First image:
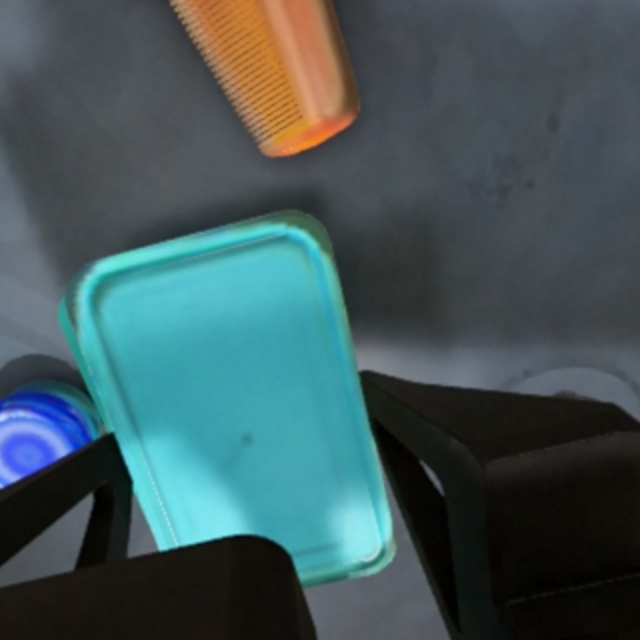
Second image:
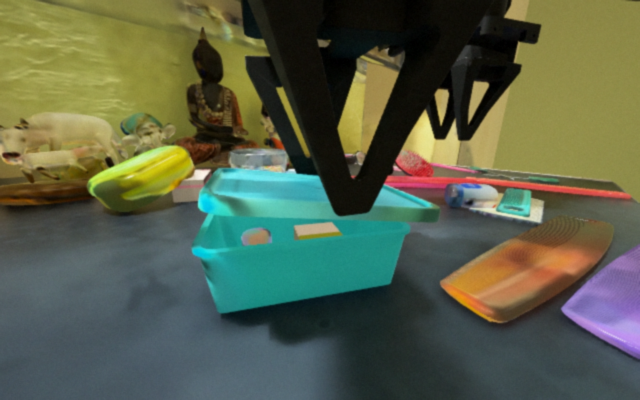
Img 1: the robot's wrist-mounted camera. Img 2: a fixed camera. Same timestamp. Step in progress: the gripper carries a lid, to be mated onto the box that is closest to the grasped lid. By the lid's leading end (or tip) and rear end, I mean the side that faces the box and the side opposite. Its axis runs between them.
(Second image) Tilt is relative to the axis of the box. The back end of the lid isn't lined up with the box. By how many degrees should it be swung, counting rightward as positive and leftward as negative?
-7°
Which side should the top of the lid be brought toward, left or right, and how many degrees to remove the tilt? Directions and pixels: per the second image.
Left, 7°
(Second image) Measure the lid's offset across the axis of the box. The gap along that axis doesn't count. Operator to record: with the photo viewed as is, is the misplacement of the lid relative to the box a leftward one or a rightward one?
Rightward
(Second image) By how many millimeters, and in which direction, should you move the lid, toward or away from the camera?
8.9 mm away from the camera
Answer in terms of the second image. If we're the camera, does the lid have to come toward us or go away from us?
away from us
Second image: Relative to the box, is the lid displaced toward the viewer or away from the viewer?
Toward the viewer
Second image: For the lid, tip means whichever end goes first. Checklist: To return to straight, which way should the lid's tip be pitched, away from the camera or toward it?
The tip should be pitched 2° away from the camera.
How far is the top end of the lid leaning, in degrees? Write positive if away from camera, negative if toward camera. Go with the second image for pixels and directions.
+2°
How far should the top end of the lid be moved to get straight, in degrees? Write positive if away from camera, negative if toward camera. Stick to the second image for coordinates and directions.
-2°
